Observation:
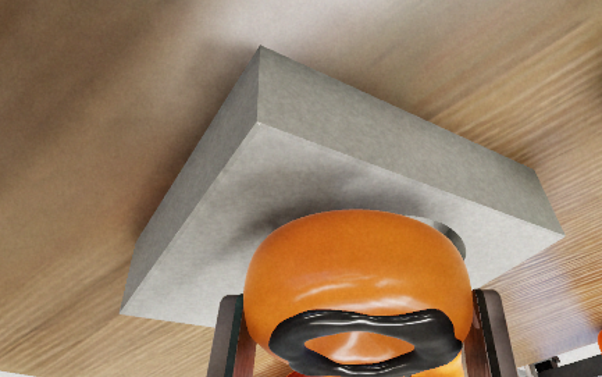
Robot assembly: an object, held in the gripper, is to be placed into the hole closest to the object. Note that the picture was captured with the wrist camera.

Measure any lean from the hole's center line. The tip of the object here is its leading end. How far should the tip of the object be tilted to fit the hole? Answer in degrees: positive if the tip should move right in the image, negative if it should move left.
-5.6°
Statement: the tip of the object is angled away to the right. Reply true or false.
true
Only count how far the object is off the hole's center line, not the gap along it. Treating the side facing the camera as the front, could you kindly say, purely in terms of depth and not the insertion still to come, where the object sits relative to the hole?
In front of it
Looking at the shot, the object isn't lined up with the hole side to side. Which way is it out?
Left
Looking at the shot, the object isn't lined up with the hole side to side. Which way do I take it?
Right
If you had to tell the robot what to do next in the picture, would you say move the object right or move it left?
I'd say move it right.
